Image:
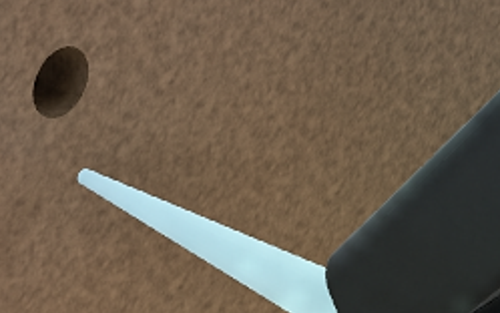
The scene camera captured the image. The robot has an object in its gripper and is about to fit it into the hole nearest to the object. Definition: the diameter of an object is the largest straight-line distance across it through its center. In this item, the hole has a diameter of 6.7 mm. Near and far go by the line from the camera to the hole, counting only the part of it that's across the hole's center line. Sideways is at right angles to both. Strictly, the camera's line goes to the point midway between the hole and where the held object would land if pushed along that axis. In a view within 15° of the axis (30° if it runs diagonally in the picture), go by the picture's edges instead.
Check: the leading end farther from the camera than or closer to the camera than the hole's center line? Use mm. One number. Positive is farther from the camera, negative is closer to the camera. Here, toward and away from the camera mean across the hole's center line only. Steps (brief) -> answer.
Leading end at (83, 175), hole at (60, 82)
Gap along the axis ≈ 3.0 mm
Pushed straight in, it lands at (60, 164)
Its miss has a component of 35.3 px farther from the camera
Scale that way ≈ 7.39 px/mm
Offset = 35.3 / 7.39 = 4.8 mm
Answer: 4.8
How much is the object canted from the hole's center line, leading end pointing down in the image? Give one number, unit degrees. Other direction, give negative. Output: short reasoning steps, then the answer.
Leading end at (83, 175)
20 mm back along its center line: (249, 261)
If it were straight, that would be at (250, 260)
The difference has a component of 1.0 px down in the image
At about 12.14 px/mm, that's 1.0 / 12.14 = 0.1 mm
Its rear end leans asin(0.1 / 20) = 0° that way
Answer: 0
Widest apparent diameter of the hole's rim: 76 px
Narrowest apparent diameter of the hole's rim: 50 px
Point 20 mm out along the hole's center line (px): (227, 161)
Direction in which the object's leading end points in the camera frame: [-0.67, -0.30, 0.68]
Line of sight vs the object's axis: 50 degrees
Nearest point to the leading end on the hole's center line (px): (84, 93)
